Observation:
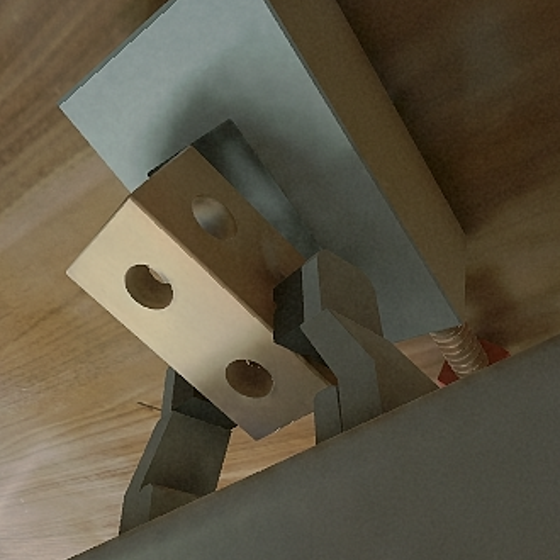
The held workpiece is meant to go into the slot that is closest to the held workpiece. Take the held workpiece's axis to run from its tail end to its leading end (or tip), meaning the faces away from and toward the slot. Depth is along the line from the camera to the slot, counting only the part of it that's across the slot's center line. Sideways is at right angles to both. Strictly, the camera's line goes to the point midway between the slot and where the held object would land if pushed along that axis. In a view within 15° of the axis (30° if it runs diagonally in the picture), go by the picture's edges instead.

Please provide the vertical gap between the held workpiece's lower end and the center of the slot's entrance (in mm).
8.2
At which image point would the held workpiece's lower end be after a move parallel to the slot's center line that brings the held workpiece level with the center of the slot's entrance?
(253, 247)
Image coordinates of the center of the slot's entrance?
(256, 242)
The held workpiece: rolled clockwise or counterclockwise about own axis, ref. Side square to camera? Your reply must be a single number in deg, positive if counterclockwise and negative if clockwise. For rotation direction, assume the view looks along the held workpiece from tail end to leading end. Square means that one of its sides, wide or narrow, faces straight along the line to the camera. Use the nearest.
-14
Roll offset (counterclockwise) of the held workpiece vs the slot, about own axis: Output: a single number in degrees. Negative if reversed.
13
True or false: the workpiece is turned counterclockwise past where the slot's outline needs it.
True
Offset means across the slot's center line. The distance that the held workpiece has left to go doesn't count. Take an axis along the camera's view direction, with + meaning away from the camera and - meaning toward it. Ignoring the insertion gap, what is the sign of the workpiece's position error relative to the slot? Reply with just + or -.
+
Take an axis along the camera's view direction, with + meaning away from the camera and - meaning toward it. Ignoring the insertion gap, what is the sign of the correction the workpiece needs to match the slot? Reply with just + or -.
-
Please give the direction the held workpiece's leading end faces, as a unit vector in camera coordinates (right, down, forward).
[0.31, -0.56, 0.77]
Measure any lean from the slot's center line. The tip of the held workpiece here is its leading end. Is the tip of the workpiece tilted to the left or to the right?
The tip is tilted to the right.
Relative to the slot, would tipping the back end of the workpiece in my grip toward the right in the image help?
Yes
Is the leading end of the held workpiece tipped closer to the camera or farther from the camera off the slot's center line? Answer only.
Farther
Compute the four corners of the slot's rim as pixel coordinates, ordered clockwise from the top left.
(145, 173), (230, 117), (362, 307), (276, 335)
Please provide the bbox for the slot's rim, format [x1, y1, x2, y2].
[145, 117, 362, 335]
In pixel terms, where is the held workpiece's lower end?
(244, 265)
